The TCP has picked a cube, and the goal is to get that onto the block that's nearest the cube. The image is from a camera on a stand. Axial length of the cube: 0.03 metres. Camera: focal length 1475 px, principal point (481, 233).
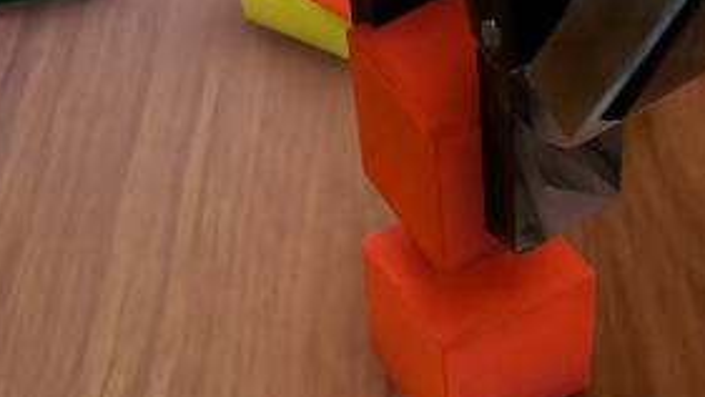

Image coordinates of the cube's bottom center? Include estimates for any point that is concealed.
(478, 192)
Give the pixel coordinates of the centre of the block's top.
(475, 255)
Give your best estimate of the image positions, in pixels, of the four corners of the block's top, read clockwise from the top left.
(356, 239), (504, 173), (597, 272), (442, 347)
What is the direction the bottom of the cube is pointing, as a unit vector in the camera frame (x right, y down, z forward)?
[0.04, 0.70, 0.71]
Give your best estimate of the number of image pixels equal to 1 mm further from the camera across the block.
4.3
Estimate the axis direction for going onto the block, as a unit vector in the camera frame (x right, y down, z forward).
[0.03, 0.71, 0.71]
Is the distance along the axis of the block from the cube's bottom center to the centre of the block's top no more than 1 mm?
no
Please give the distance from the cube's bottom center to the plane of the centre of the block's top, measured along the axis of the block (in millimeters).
11
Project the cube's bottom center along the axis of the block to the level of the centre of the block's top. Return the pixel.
(480, 238)
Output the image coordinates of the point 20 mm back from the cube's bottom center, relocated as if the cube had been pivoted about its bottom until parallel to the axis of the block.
(475, 98)
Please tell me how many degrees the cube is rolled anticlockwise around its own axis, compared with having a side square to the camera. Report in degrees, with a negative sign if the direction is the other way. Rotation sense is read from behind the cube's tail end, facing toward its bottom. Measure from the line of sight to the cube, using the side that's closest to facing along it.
27.5
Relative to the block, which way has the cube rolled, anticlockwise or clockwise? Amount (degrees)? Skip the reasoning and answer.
2.0 deg clockwise
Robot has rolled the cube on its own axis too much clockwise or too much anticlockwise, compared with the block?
clockwise
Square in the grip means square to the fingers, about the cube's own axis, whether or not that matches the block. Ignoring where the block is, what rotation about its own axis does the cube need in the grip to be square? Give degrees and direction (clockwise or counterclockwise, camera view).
8.2° counterclockwise
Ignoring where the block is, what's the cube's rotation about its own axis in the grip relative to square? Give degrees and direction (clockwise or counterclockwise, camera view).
8.2° clockwise
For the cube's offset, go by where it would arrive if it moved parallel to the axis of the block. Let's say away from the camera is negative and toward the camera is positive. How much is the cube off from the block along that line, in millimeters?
-4 mm
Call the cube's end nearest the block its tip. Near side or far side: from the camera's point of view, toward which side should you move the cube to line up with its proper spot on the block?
Near side
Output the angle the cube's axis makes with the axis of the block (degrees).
0.8
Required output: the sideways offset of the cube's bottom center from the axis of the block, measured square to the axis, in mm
4
